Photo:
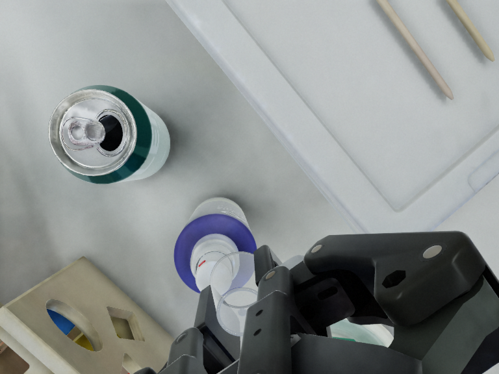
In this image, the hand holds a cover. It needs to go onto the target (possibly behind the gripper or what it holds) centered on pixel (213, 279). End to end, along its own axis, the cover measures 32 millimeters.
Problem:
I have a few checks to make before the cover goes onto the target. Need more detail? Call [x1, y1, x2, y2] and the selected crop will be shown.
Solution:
[160, 190, 310, 340]
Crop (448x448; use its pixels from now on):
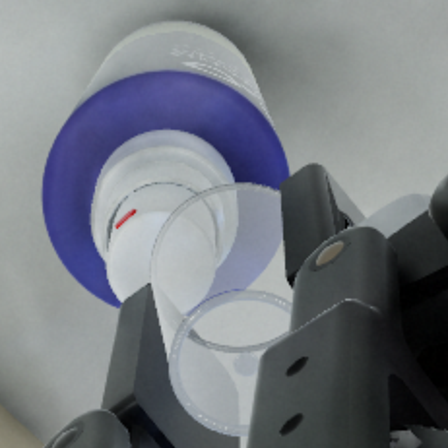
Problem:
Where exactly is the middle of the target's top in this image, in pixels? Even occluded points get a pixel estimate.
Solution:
(161,265)
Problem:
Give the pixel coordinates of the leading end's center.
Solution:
(239,267)
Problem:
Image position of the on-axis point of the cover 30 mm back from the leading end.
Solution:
(246,360)
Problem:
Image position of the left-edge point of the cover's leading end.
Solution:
(150,268)
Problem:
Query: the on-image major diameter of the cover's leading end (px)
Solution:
178 px
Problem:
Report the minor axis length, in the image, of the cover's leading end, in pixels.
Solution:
168 px
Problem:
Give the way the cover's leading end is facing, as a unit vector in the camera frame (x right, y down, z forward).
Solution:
[-0.05, -0.16, 0.99]
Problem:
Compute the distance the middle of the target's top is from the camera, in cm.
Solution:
20.8 cm
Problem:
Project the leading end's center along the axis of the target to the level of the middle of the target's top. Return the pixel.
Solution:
(235,236)
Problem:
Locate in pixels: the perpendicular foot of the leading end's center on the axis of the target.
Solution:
(157,300)
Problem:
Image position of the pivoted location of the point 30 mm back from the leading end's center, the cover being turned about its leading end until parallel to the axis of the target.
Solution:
(247,333)
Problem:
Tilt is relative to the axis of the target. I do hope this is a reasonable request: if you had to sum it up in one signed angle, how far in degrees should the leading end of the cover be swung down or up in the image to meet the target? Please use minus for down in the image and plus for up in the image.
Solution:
-6°
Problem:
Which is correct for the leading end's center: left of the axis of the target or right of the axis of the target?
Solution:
Right
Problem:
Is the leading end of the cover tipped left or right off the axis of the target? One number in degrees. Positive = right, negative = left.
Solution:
0
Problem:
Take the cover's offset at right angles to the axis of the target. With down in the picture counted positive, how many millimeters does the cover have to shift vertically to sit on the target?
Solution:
5 mm
